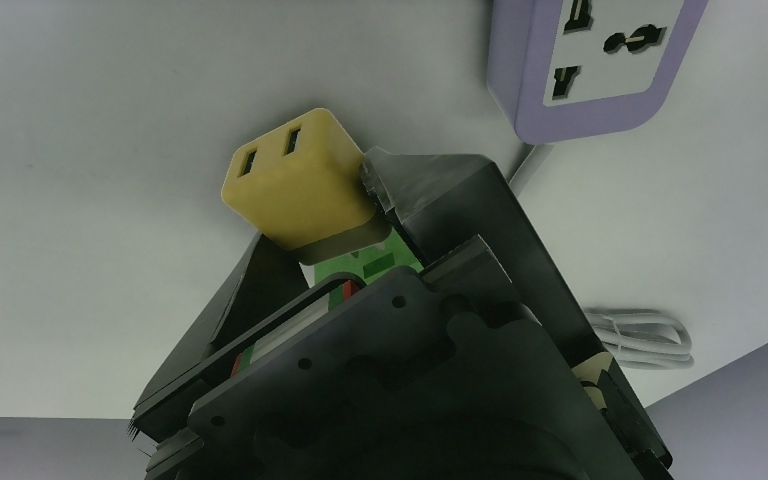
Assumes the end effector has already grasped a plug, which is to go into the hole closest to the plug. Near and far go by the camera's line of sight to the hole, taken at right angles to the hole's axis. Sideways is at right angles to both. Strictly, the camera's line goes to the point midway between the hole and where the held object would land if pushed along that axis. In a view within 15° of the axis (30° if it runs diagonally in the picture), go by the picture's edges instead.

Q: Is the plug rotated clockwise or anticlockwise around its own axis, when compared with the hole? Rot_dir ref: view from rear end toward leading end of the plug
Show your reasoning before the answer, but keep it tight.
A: Across its leading end, its midline runs from [355, 255] to [385, 246]
Matched to the hole, that would run from [355, 258] to [384, 243]
So it's rolled about 10° clockwise
So: clockwise

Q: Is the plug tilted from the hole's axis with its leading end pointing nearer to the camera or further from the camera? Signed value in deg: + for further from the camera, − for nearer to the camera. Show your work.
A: Leading end at [370, 251]
50 mm back along its center line: [293, 173]
If it were straight, that would be at [292, 173]
The difference has a component of 1.0 px nearer to the camera
At about 1.44 px/mm, that's 1.0 / 1.44 = 0.7 mm
Its rear end leans asin(0.7 / 50) = 1° that way, so its leading end points further from the camera
So: +1

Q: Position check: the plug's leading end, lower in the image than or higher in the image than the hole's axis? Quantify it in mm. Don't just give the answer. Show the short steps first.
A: Leading end at [370, 251], hole at [378, 265]
Gap along the axis ≈ 8.8 mm
Pushed straight in, it lands at [380, 261]
Its miss has a component of 4.3 px toward the top of the picture
Scale that way ≈ 2.33 px/mm
Offset = 4.3 / 2.33 = 1.8 mm
So: higher, 1.8 mm

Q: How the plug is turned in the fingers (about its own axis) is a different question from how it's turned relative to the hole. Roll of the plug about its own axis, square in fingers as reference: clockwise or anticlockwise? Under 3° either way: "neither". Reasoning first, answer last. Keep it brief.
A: Across its leading end, its midline runs from [355, 255] to [385, 246]
Square in the fingers, that would run from [356, 260] to [384, 241]
So it's rolled about 21° clockwise
So: clockwise

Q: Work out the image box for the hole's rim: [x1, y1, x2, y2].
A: [362, 251, 395, 279]

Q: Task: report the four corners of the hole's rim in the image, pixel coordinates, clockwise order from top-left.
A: [362, 266], [392, 251], [395, 264], [364, 279]

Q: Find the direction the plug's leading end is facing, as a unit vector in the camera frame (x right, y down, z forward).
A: [0.49, 0.53, 0.69]

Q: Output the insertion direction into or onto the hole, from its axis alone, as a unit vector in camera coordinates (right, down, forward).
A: [0.50, 0.54, 0.68]

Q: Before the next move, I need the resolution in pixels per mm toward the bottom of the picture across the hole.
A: 2.3

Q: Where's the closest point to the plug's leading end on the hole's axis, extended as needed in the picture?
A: [367, 254]
